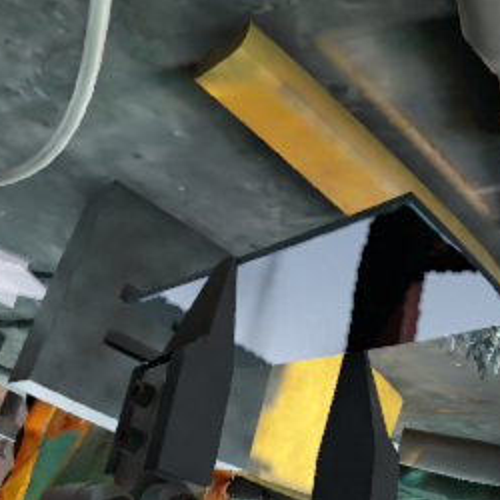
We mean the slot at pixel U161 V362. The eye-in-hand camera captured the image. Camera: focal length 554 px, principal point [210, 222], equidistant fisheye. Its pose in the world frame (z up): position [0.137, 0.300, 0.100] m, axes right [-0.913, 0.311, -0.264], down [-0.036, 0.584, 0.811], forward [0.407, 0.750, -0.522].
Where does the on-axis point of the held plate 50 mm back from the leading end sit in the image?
[287, 313]
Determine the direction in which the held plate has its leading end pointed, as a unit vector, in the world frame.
[0.84, 0.55, -0.01]
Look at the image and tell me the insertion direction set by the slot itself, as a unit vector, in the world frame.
[0.83, 0.56, 0.00]
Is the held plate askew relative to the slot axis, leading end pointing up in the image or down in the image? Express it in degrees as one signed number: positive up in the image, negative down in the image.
1
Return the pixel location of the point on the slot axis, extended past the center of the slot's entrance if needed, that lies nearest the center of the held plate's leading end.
[219, 352]
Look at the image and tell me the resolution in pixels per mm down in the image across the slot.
2.4
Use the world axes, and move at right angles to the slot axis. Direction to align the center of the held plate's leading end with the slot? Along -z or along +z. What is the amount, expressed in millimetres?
0 mm
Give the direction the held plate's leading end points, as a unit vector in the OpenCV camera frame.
[-0.59, 0.28, 0.75]
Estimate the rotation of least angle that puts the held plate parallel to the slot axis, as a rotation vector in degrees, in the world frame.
[0, 0, 1]
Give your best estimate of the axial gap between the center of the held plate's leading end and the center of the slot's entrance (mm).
40 mm
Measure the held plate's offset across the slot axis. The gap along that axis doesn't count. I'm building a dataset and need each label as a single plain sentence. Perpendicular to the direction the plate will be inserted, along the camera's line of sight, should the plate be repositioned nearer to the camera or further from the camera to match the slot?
It should be repositioned further from the camera.
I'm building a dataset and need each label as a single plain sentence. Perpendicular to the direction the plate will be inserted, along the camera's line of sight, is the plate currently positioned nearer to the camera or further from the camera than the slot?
It is positioned nearer to the camera.
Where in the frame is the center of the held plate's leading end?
[186, 335]
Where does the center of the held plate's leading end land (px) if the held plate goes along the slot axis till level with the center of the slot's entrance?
[132, 348]
